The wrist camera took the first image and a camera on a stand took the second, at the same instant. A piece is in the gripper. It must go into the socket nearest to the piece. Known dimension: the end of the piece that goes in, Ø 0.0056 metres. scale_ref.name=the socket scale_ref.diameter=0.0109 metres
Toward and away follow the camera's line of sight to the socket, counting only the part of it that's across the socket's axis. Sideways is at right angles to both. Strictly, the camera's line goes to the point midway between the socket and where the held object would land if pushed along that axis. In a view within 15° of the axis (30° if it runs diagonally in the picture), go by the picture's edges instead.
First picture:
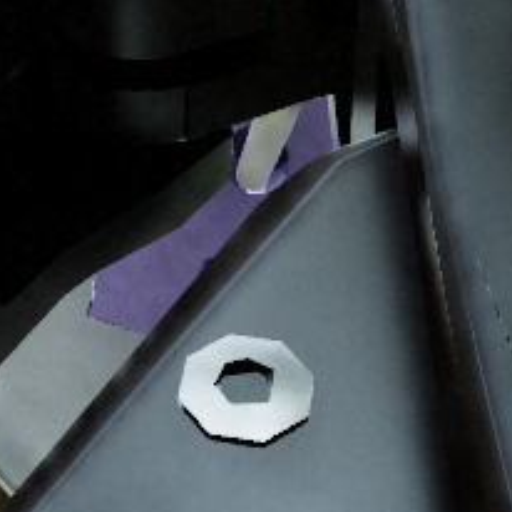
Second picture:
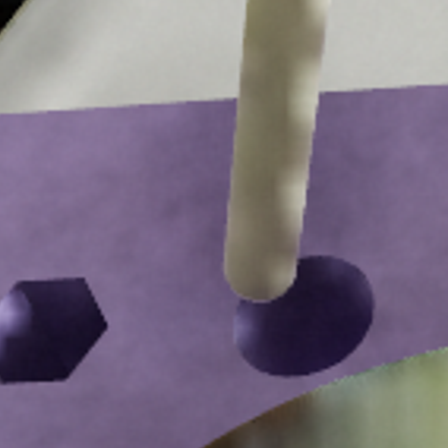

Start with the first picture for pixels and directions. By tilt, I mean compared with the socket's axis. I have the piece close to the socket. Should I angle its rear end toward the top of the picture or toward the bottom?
Bottom

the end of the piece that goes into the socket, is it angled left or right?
left

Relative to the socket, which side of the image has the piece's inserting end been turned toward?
Left

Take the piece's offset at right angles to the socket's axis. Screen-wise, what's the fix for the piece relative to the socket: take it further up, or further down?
Take it further up on the screen.
